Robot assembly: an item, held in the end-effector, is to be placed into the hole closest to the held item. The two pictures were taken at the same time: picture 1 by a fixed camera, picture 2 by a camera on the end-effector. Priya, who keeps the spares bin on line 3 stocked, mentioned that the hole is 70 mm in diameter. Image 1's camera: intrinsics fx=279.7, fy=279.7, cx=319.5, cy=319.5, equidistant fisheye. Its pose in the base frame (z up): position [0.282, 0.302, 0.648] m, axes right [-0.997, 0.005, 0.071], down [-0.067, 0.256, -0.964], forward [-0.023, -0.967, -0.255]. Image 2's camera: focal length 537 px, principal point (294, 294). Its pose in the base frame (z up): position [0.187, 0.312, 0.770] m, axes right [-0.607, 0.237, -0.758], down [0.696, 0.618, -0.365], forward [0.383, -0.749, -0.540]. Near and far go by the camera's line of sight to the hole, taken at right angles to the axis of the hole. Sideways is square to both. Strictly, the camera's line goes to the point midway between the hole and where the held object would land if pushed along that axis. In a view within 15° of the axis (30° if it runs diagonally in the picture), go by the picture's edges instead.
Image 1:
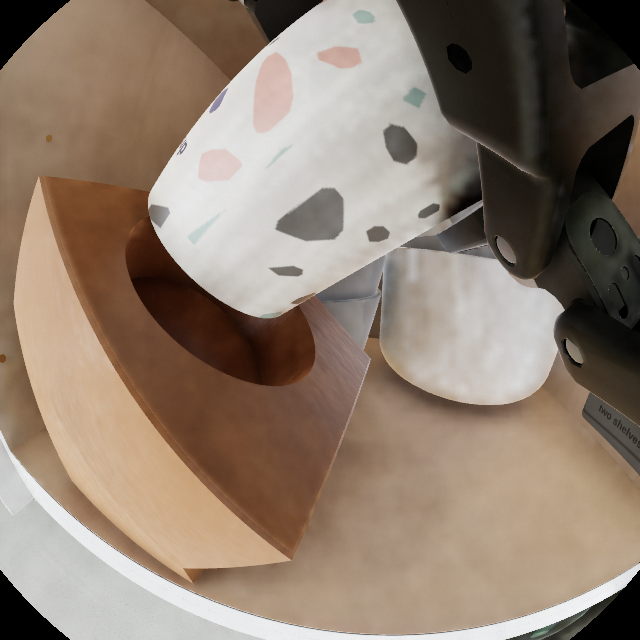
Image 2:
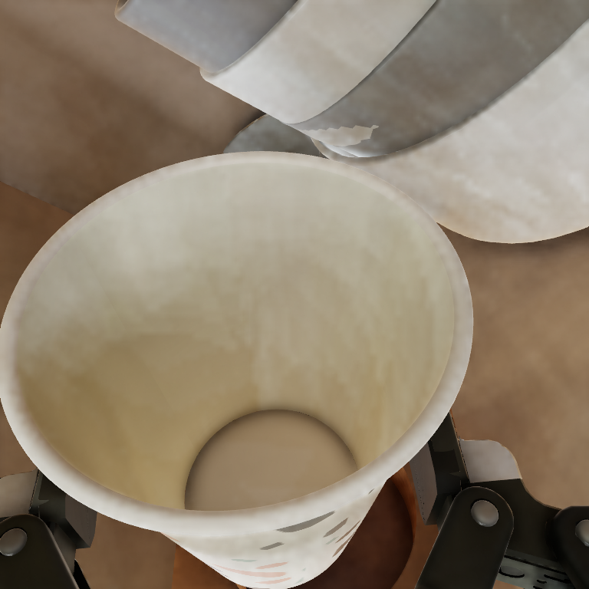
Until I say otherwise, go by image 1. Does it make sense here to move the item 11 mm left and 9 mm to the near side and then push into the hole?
Not yet. That move goes the wrong way. Tilt the item's rear end 6.1° left, pivoting on its leading end. Move the item 11 mm right and 9 mm to the near side. Then guide it straight in.
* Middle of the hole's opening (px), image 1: (232, 286)
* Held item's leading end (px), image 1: (225, 243)
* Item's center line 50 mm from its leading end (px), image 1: (347, 138)
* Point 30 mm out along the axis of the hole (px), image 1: (298, 212)
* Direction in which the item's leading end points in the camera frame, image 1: [-0.77, 0.55, 0.32]
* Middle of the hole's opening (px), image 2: (314, 509)
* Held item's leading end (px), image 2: (273, 495)
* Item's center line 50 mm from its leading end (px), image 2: (263, 431)
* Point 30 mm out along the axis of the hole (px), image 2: (304, 478)
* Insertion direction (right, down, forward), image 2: [0.13, 0.62, 0.77]
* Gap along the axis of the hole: 6 mm
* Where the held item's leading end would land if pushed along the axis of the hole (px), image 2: (276, 500)
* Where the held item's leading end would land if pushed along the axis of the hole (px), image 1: (215, 256)

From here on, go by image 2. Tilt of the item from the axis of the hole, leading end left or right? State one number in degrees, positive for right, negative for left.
-6.2

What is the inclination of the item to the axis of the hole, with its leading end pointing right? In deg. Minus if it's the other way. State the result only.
-6.2

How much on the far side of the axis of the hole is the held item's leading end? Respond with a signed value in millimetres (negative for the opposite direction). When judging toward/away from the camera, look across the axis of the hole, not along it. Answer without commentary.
+9

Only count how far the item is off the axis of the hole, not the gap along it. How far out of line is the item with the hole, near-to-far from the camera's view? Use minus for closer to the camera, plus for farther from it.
+9 mm
